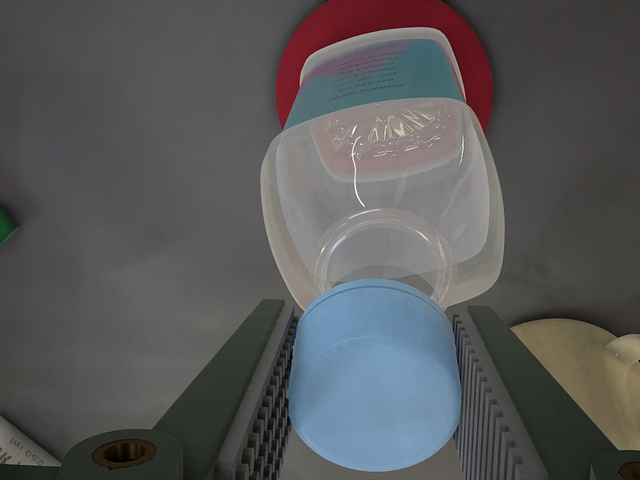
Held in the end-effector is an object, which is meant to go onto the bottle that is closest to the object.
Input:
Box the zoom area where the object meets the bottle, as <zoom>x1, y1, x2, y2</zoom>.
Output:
<zoom>200, 80, 530, 410</zoom>
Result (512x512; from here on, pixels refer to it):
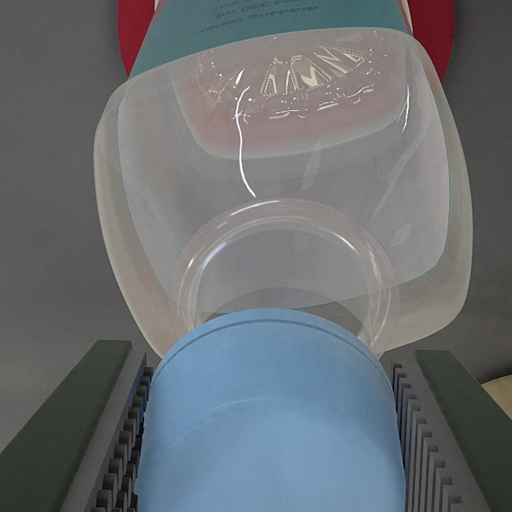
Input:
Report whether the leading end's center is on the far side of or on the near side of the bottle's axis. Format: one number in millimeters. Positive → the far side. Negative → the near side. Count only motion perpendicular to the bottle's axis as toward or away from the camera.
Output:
1.7
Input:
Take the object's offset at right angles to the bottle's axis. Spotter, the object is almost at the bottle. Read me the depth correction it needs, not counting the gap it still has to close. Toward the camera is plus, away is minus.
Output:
+1.7 mm
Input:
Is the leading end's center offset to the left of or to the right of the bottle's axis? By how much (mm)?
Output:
1.5 mm left
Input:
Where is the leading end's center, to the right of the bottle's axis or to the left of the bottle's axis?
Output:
Left
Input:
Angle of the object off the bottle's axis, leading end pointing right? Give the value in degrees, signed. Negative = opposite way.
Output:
-1
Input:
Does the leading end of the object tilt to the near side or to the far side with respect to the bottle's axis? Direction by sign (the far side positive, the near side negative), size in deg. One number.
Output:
-1
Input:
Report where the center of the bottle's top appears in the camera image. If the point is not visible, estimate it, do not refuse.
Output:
[282, 306]
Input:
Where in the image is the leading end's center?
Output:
[269, 412]
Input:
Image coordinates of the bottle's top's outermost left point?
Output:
[167, 304]
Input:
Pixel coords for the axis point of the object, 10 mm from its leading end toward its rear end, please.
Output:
[269, 462]
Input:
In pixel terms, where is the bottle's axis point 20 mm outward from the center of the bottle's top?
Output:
[282, 382]
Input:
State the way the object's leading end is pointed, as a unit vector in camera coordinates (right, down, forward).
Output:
[0.07, -0.47, 0.88]
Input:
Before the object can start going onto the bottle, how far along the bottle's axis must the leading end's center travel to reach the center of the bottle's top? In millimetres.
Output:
24.4 mm
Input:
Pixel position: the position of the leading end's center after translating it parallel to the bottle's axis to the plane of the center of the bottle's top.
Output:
[272, 316]
